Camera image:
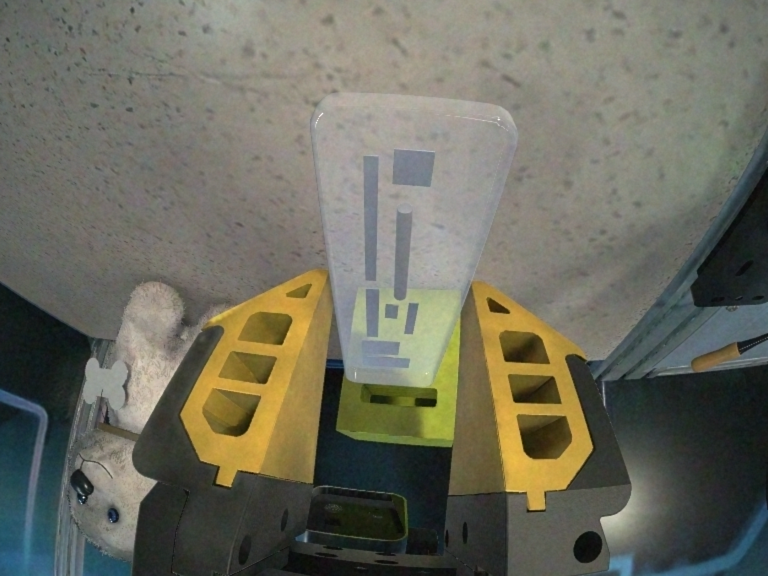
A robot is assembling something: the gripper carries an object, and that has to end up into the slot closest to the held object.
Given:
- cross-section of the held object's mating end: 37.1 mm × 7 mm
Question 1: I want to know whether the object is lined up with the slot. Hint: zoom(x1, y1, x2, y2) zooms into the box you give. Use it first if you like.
zoom(220, 170, 560, 510)
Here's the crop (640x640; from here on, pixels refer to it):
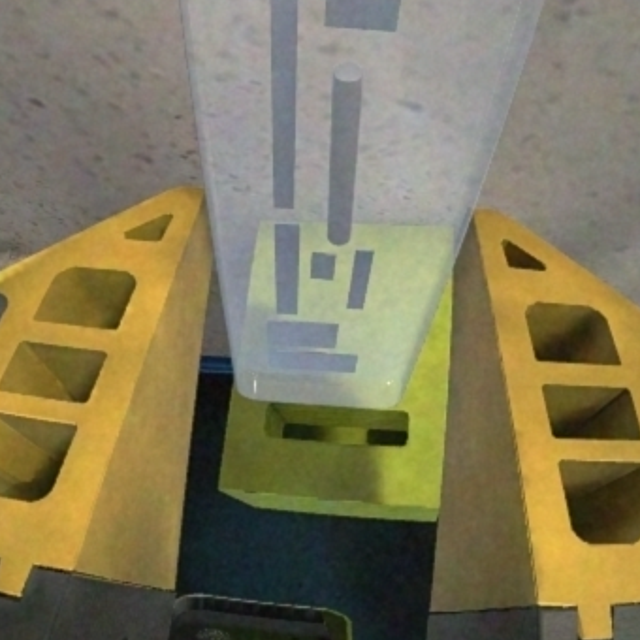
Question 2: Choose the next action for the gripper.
Tilt the object's rear end 9° to the left and 6° toward the bottom of the picture, pivoting on its leading end. Twist it 3° clockwise, as seen from its rear end. Then guide it straight in.
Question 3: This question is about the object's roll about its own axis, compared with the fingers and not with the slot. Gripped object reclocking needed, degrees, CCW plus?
-2°
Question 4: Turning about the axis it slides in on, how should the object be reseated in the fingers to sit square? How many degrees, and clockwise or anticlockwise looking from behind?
2 degrees clockwise
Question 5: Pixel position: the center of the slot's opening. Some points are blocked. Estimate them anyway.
(336, 424)
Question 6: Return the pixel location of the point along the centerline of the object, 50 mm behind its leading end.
(329, 285)
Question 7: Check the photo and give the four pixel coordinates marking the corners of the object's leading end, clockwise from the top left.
(247, 373), (392, 383), (392, 411), (244, 401)
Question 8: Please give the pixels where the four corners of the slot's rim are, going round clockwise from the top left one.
(267, 401), (410, 411), (407, 447), (262, 436)
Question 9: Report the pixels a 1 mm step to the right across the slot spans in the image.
3.6
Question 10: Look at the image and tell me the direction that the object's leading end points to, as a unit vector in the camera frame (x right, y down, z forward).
[-0.02, 0.57, 0.82]
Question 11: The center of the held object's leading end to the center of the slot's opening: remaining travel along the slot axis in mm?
Hard to tell from nearly end-on: probably 22 to 43 mm. A side view would help.
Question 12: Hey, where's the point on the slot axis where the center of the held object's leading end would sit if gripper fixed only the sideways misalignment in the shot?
(320, 391)
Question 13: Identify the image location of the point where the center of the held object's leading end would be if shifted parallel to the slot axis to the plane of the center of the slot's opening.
(335, 425)
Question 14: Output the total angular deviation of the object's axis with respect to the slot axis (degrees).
11°
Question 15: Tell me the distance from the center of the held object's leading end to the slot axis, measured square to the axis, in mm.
0 mm
